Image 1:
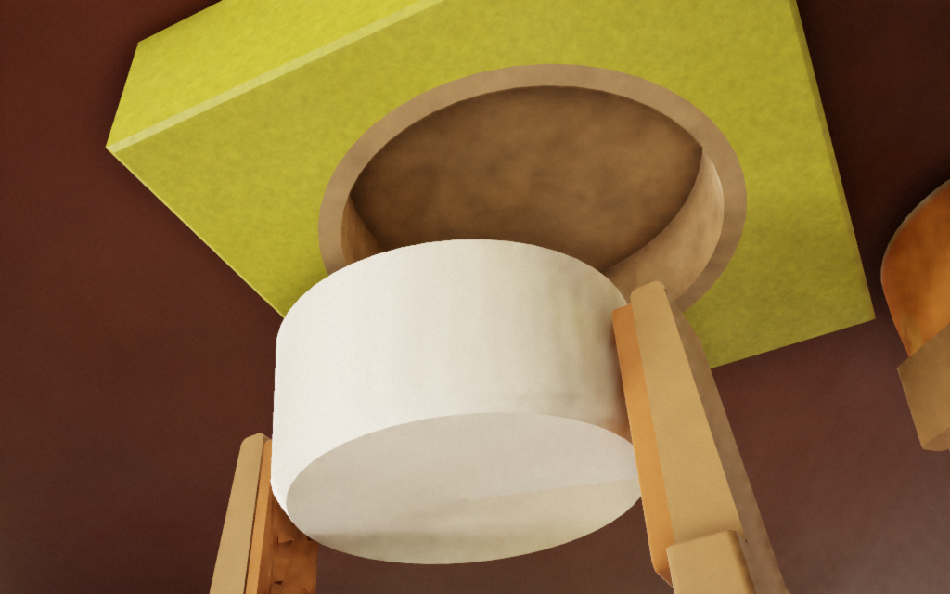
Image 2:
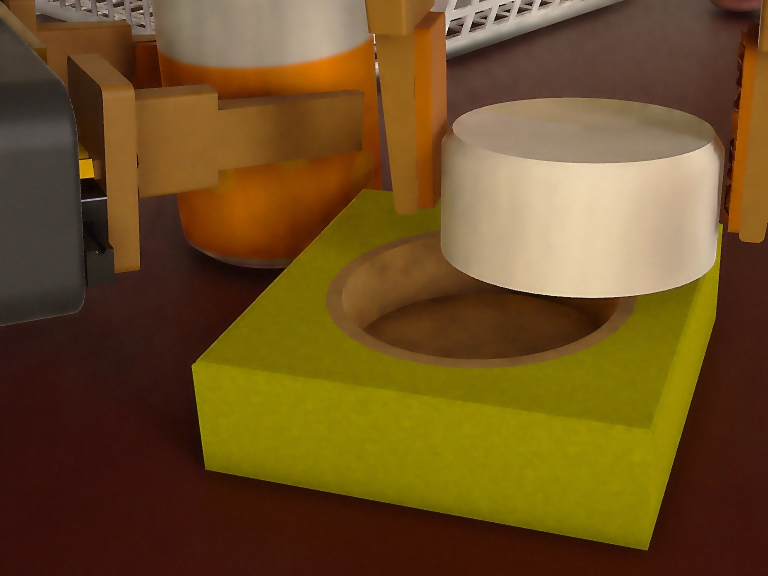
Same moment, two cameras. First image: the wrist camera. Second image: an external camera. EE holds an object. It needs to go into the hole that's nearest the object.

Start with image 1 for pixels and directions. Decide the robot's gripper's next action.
Swing the object's back end 5° closer to the camera, pivoting on its leading end. Shift the object 12 mm right and 14 mm closer to the camera. Then push it straight in.
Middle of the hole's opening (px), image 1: (532, 241)
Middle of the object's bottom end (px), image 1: (455, 350)
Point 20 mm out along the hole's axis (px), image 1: (546, 356)
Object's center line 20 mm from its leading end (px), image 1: (467, 476)
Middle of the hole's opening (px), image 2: (480, 290)
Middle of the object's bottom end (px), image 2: (576, 247)
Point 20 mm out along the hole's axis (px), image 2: (478, 193)
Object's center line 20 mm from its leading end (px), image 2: (581, 144)
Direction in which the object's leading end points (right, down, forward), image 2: [0.01, 0.93, 0.37]
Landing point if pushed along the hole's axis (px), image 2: (575, 280)
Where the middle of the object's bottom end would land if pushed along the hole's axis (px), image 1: (454, 312)

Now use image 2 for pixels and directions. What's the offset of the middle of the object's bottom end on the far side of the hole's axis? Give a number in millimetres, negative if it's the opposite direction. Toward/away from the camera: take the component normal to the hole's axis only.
4
